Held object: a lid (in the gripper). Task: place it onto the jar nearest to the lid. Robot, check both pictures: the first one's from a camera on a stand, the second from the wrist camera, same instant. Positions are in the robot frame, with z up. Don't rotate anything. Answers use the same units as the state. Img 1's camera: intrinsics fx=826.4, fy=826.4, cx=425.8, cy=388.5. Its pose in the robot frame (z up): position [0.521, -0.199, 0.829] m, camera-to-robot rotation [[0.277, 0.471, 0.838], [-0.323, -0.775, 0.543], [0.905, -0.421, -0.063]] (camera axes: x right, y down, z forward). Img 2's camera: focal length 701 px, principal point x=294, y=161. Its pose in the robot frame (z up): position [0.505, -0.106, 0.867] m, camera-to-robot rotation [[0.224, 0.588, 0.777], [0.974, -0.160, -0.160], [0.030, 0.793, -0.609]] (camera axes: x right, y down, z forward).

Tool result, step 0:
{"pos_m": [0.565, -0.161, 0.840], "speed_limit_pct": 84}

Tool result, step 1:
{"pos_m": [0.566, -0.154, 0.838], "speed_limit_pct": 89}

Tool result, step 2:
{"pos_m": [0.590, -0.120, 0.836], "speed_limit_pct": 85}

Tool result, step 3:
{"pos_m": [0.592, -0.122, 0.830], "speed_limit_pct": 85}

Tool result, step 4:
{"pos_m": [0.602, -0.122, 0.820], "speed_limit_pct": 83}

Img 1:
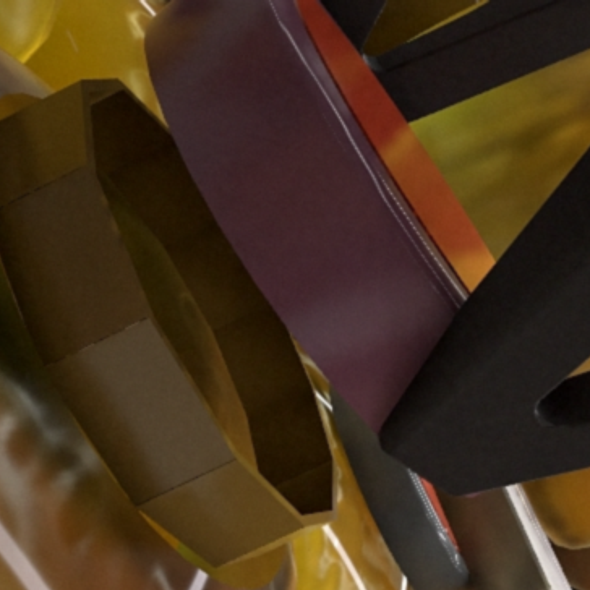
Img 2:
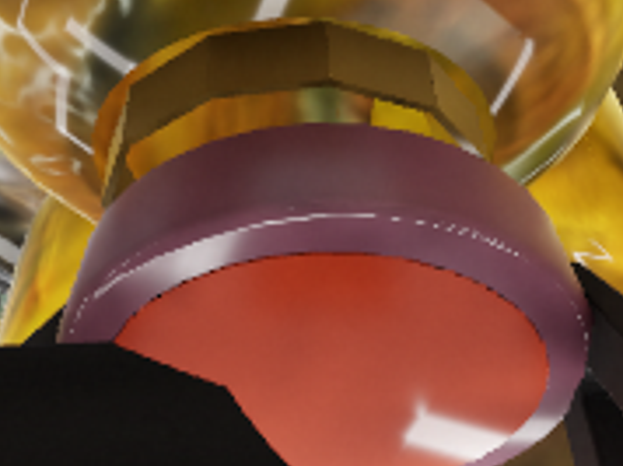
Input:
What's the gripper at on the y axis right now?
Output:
-0.122
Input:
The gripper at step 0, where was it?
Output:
[0.565, -0.161, 0.840]
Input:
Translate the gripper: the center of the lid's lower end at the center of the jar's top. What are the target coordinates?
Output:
[0.598, -0.124, 0.805]
